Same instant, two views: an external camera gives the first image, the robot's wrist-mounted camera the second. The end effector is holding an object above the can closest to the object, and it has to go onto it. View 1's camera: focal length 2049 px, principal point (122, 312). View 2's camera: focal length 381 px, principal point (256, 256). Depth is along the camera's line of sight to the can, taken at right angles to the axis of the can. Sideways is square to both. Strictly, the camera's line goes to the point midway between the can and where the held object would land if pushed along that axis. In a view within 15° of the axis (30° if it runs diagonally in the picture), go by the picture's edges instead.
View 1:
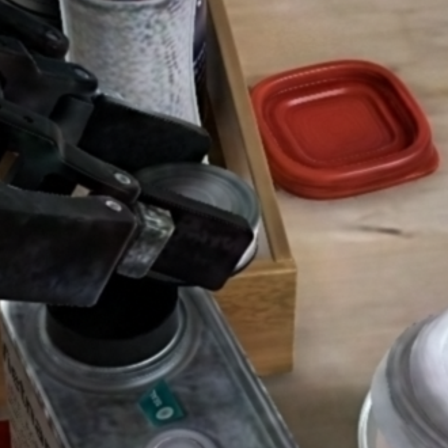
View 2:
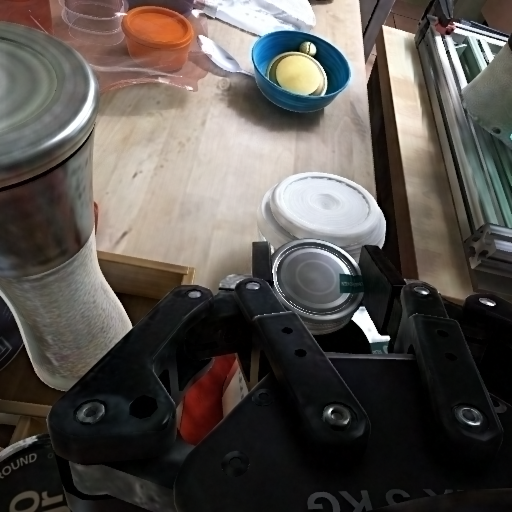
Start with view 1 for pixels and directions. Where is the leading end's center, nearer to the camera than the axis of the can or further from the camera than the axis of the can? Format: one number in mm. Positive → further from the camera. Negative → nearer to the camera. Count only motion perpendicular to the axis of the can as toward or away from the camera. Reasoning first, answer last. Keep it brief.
View 1: leading end at (183, 240), can at (111, 293)
View 2: leading end at (309, 292), can at (331, 349)
Let g be the gap along the axis, d the offset away from view 1's camera, and s the offset to the right in view 1
s ≈ 21.0 mm
In view 1 it looks 14.6 mm out along the axis: 0.7 g + 0.72 d - 0.02 s = 14.6
In view 2 it looks 10.1 mm out along the axis: 0.5 g - 0.51 d + 0.7 s = 10.1
Solving: g = 6.1 mm, d = 15.0 mm
Answer: 15.0

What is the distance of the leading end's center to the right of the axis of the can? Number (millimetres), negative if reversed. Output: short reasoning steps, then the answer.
Leading end at (183, 240), can at (111, 293)
Gap along the axis ≈ 6.1 mm
Pushed straight on, it lands at (183, 255)
Its miss has a component of 72.9 px to the right
Scale that way ≈ 3.47 px/mm
Offset = 72.9 / 3.47 = 21.0 mm
Answer: 21.0

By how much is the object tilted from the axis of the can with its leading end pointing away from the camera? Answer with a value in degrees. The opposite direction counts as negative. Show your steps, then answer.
If it were straight, the object would be seen about 46° from end-on
It's seen about 52° from end-on
Its back end leans 52 - 46 = 6° further from the camera, so its leading end points nearer to the camera
Answer: -6

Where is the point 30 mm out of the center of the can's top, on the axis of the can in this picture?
(108, 217)

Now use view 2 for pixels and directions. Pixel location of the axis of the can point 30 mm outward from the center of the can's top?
(361, 322)

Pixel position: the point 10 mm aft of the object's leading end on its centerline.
(314, 280)

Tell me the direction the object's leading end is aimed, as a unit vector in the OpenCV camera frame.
[-0.10, 0.60, 0.80]

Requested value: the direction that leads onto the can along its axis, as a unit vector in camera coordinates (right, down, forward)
[-0.20, 0.54, 0.82]

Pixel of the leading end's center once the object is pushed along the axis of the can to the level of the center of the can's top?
(305, 298)
